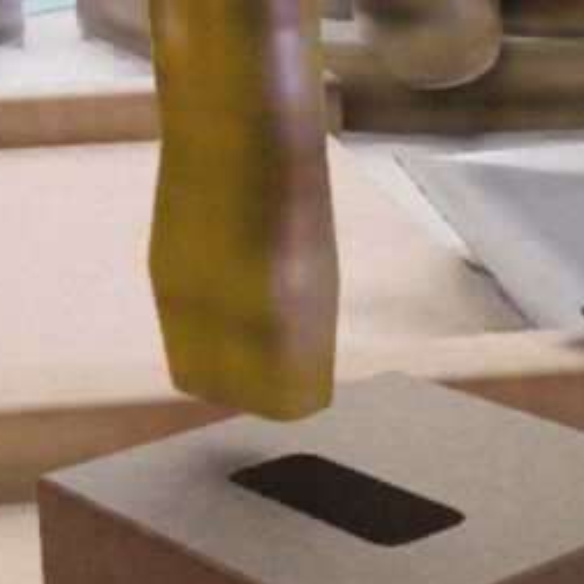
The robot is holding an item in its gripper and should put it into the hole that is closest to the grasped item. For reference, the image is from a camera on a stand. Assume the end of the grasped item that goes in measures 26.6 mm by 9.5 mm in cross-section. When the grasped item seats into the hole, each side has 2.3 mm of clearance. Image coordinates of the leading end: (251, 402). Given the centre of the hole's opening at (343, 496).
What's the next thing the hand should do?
Swing the item's back end 3 deg right and 3 deg away from the camera, pivoting on its leading end. Turn it 7 deg clockwise, as seen from its back end. Shift the item 11.3 mm right and 13.0 mm towards the camera. Then slide it straight in.
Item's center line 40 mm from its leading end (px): (224, 92)
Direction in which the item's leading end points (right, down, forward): [0.08, 0.92, 0.38]
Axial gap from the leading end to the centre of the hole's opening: 7.8 mm
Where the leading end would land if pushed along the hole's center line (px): (252, 459)
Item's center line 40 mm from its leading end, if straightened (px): (242, 88)
